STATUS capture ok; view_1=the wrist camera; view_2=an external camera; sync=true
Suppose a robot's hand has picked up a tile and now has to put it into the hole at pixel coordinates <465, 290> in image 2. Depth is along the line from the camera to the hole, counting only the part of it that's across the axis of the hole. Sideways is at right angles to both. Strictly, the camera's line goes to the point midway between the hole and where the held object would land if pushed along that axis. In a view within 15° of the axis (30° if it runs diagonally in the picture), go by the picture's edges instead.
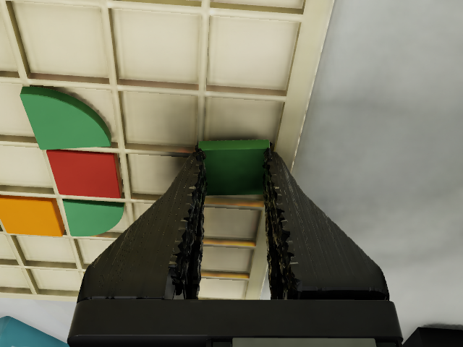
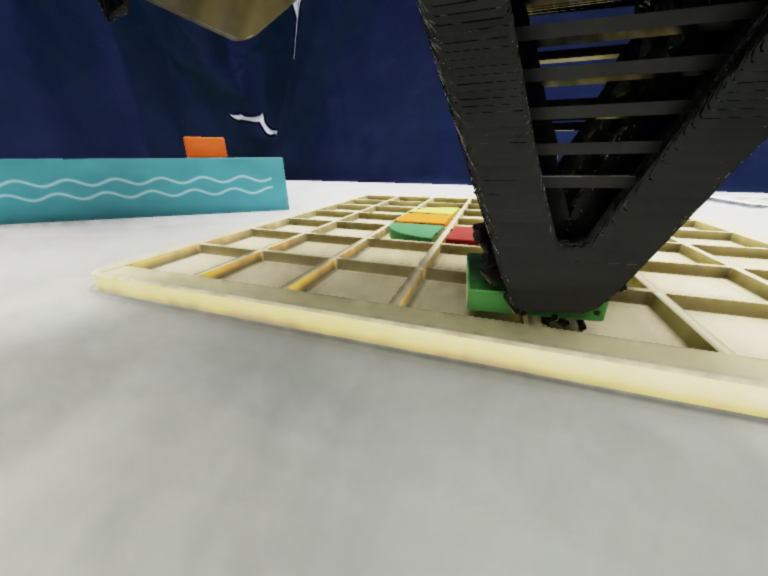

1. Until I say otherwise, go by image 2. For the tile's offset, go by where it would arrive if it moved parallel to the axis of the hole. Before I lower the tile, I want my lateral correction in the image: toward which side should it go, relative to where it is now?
The left.
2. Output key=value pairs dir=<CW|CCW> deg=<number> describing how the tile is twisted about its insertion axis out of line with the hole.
dir=CCW deg=6
